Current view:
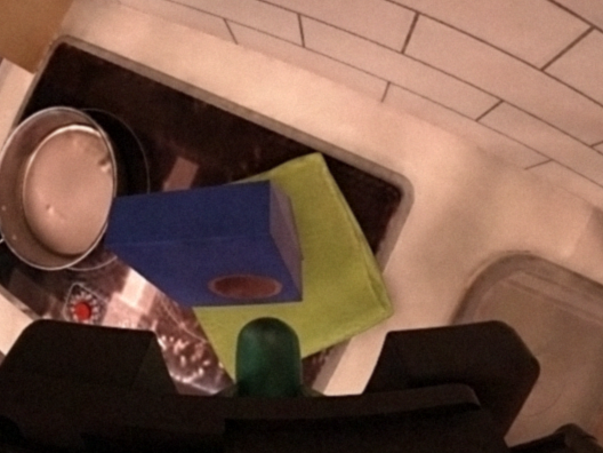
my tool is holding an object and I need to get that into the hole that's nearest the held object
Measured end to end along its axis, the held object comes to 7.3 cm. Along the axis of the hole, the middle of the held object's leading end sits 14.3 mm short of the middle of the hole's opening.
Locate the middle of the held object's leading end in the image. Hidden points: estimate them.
(267, 317)
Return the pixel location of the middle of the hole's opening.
(245, 287)
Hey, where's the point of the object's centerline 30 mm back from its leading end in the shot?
(267, 389)
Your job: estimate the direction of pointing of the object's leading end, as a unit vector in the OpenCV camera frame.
[-0.02, -0.81, 0.59]
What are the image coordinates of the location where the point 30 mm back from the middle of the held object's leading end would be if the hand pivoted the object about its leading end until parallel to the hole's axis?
(268, 389)
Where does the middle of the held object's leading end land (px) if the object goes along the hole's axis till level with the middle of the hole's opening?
(267, 285)
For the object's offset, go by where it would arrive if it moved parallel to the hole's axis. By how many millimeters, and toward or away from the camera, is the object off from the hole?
3 mm toward the camera.
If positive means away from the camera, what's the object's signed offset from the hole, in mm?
-3 mm
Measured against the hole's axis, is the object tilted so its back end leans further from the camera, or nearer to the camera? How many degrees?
nearer, 1°
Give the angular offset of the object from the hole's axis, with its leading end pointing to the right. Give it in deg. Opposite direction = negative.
1
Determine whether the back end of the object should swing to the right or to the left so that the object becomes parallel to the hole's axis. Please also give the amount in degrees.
right, 1°
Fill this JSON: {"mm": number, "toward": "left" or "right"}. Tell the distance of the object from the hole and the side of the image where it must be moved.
{"mm": 10, "toward": "left"}
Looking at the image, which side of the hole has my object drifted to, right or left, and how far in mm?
Right, 10 mm
